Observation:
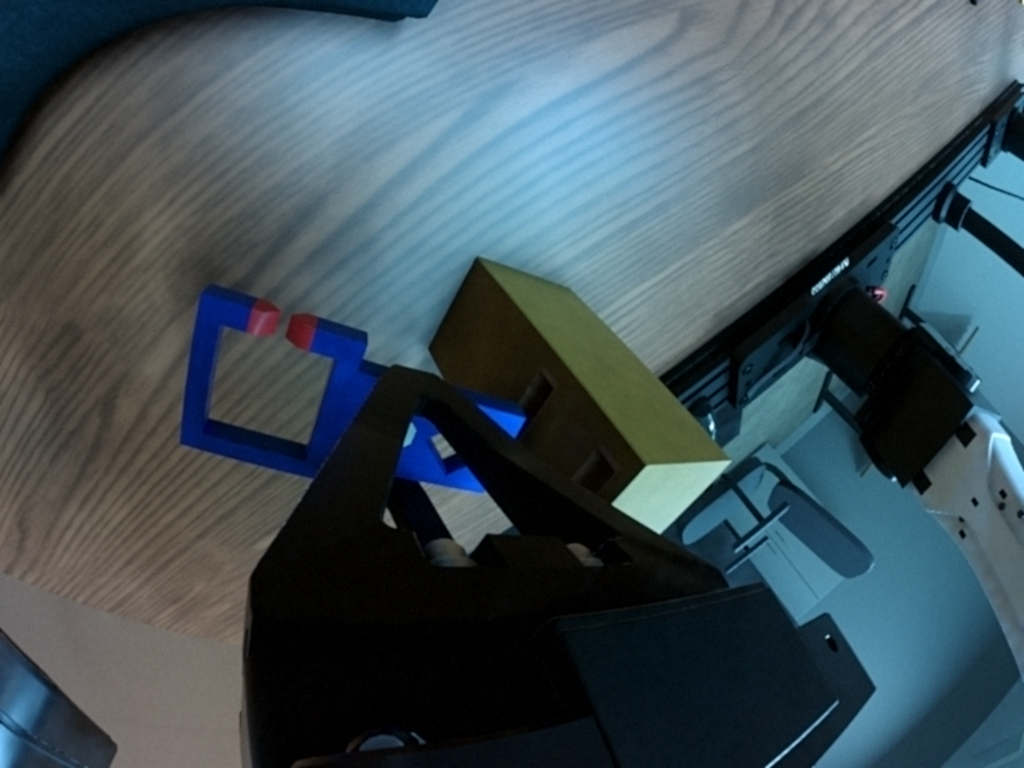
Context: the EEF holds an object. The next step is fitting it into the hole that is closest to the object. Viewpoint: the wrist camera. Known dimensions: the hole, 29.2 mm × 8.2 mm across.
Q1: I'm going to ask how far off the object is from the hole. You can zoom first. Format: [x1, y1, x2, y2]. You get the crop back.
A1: [190, 130, 670, 610]
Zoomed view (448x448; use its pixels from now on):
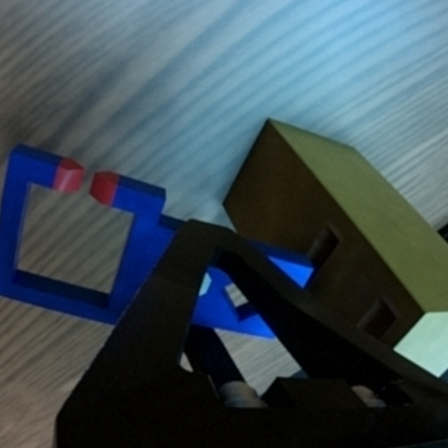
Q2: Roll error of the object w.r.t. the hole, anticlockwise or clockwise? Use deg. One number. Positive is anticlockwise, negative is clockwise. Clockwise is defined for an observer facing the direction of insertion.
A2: 8
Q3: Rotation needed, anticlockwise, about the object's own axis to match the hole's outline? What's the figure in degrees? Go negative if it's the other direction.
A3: -8
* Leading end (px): (290, 299)
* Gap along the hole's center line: 7 mm
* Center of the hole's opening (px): (309, 267)
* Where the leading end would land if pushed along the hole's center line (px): (307, 299)
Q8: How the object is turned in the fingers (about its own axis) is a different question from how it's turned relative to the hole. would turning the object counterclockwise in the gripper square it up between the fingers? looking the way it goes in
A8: no
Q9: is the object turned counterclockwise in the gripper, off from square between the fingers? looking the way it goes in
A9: yes
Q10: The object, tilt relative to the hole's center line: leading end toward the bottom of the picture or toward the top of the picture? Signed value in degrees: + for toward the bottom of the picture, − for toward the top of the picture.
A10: 10
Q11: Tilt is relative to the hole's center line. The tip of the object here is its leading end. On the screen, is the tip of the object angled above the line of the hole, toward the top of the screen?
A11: No
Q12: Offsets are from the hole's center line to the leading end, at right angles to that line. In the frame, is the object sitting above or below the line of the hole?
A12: Below
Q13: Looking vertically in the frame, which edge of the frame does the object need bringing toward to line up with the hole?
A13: The top edge
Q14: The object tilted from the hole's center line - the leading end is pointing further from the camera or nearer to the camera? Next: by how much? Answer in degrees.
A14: 12° nearer
